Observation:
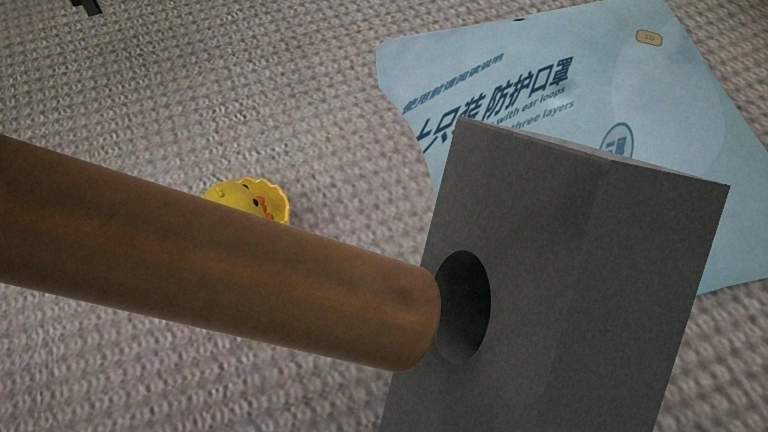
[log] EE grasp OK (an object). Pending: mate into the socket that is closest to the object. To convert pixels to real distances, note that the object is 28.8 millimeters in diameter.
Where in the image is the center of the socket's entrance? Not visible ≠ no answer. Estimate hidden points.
(457, 305)
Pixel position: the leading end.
(409, 319)
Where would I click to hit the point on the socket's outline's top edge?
(461, 250)
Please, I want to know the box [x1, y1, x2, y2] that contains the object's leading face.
[378, 267, 443, 373]
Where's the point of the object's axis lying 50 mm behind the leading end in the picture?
(239, 273)
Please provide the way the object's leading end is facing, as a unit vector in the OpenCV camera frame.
[0.81, 0.28, 0.51]
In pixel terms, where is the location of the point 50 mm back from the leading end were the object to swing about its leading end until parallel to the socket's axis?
(227, 305)
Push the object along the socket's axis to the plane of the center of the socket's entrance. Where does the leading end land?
(458, 323)
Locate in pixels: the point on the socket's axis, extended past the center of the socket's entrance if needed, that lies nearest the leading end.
(409, 301)
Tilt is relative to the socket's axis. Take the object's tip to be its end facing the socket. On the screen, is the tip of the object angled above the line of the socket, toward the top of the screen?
No
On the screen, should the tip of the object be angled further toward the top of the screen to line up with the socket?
Yes
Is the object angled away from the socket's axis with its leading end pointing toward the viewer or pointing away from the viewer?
away
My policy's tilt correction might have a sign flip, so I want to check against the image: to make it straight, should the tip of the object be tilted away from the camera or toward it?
The tip should be tilted toward the camera.
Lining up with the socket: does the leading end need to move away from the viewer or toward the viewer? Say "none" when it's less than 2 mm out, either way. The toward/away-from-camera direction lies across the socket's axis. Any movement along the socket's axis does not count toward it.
none
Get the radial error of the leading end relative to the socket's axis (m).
0.0049 m
